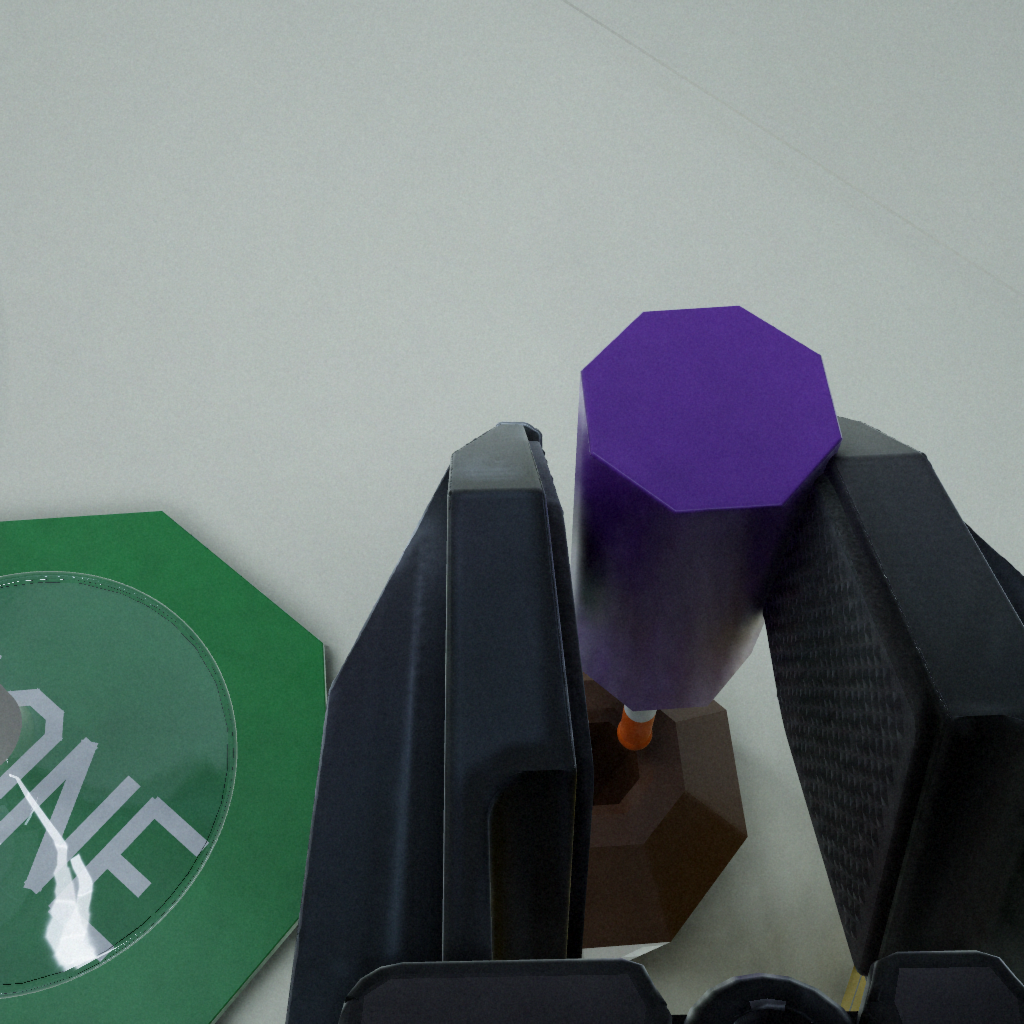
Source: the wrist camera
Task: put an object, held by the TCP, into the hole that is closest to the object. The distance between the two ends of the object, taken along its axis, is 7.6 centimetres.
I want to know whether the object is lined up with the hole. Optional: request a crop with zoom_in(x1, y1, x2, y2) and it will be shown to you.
zoom_in(450, 580, 740, 870)
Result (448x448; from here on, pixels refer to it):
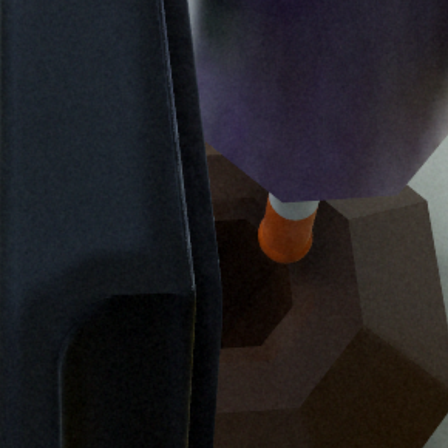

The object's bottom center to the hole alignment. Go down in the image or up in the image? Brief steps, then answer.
Bottom at (283, 244), hole at (229, 278)
Gap along the axis ≈ 1.4 mm
Pushed straight in, it lands at (280, 248)
Its miss has a component of 31.6 px up in the image
Scale that way ≈ 11.57 px/mm
Offset = 31.6 / 11.57 = 2.7 mm
So: Down

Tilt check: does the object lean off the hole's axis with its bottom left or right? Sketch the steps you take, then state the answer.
Bottom at (283, 244)
30 mm back along its center line: (314, 107)
If it were straight, that would be at (360, 132)
The difference has a component of 44.2 px left
At about 14.09 px/mm, that's 44.2 / 14.09 = 3.1 mm
Its top leans asin(3.1 / 30) = 6° that way, so its bottom points right
So: Right

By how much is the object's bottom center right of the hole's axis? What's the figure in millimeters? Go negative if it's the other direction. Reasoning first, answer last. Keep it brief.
Bottom at (283, 244), hole at (229, 278)
Gap along the axis ≈ 1.4 mm
Pushed straight in, it lands at (280, 248)
Its miss has a component of 52.0 px right
Scale that way ≈ 11.54 px/mm
Offset = 52.0 / 11.54 = 4.5 mm
So: 4.5

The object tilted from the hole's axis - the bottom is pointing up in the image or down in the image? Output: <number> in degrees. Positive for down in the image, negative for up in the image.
3

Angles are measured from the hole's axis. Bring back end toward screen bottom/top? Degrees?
Toward screen bottom, 3°
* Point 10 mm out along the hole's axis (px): (248, 248)
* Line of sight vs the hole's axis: 16°
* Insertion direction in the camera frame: [-0.08, 0.44, 0.89]
